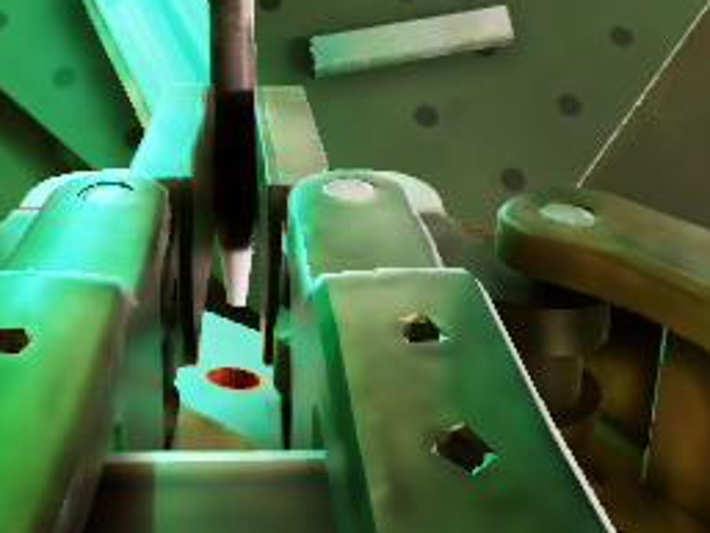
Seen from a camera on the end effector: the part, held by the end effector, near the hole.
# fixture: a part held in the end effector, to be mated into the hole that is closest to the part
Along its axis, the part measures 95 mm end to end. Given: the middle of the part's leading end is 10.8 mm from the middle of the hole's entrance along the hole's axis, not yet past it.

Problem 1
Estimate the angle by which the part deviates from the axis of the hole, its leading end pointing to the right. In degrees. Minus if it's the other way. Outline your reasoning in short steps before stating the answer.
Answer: Leading end at [236, 305]
30 mm back along its center line: [232, 101]
If it were straight, that would be at [243, 101]
The difference has a component of 11.4 px to the left
At about 6.8 px/mm, that's 11.4 / 6.8 = 1.7 mm
Its tail end leans asin(1.7 / 30) = 3° that way, so its leading end points to the right
=> 3
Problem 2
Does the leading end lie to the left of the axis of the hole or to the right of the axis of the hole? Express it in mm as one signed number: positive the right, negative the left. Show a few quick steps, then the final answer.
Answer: Leading end at [236, 305], hole at [233, 377]
Gap along the axis ≈ 10.8 mm
Pushed straight in, it lands at [234, 378]
Its miss has a component of 0.7 px to the right
Scale that way ≈ 6.79 px/mm
Offset = 0.7 / 6.79 = 0.1 mm
=> 0.1
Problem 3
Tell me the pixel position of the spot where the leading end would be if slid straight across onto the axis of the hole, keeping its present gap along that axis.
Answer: [235, 304]
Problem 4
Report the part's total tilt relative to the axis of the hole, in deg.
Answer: 3
